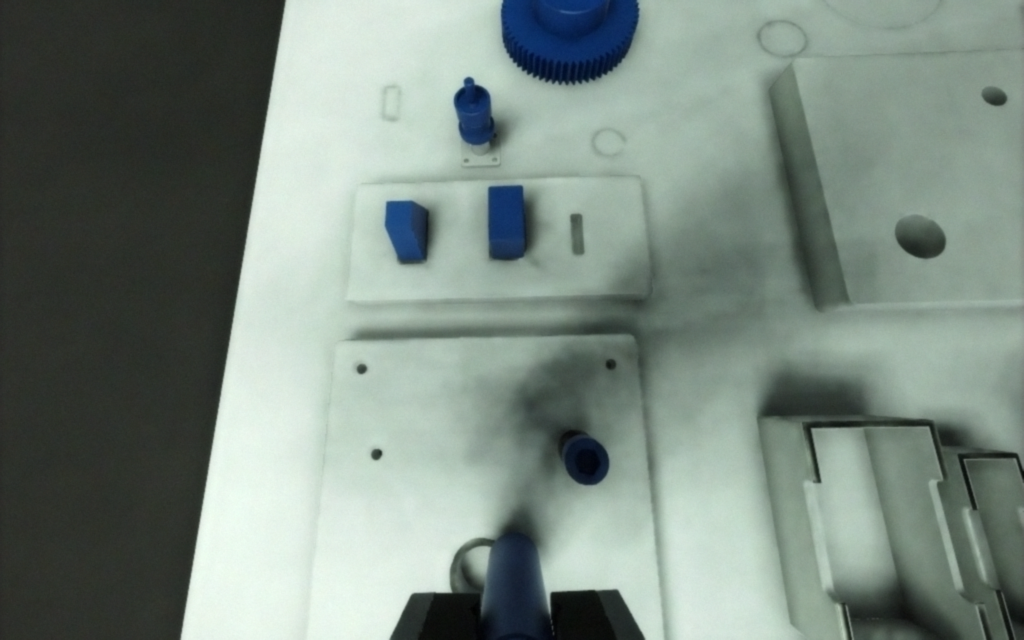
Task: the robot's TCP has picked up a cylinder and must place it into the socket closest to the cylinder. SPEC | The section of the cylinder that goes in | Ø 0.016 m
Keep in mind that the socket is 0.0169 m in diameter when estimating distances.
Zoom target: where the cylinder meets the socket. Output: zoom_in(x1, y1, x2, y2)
zoom_in(390, 400, 630, 640)
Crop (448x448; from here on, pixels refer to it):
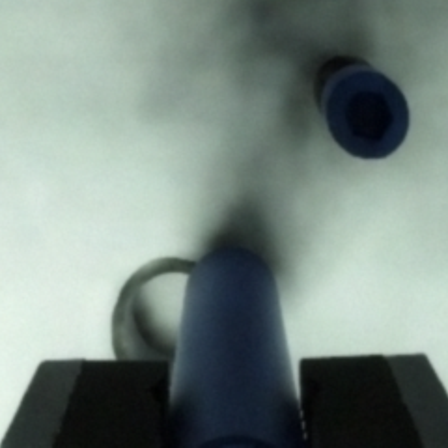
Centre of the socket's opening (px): [174, 328]
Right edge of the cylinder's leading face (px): [278, 305]
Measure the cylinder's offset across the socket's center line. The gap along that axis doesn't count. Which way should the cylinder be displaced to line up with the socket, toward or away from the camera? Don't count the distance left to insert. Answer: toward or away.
away
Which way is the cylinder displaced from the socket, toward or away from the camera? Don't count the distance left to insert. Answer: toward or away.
toward
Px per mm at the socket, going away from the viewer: 6.7
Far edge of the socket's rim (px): [166, 386]
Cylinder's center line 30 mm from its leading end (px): [233, 412]
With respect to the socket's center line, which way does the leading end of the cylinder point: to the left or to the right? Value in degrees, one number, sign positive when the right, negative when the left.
-1
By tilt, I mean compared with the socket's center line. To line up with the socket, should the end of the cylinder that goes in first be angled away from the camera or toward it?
toward
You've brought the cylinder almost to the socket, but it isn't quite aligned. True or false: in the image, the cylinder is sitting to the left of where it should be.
False
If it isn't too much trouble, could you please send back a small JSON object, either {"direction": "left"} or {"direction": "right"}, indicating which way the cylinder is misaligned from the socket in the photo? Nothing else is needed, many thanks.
{"direction": "right"}
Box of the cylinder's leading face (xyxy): [184, 244, 278, 352]
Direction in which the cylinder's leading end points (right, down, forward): [0.00, 0.24, 0.97]
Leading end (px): [231, 297]
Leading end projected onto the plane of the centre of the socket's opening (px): [231, 294]
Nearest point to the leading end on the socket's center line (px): [173, 332]
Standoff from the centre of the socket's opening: 1 mm
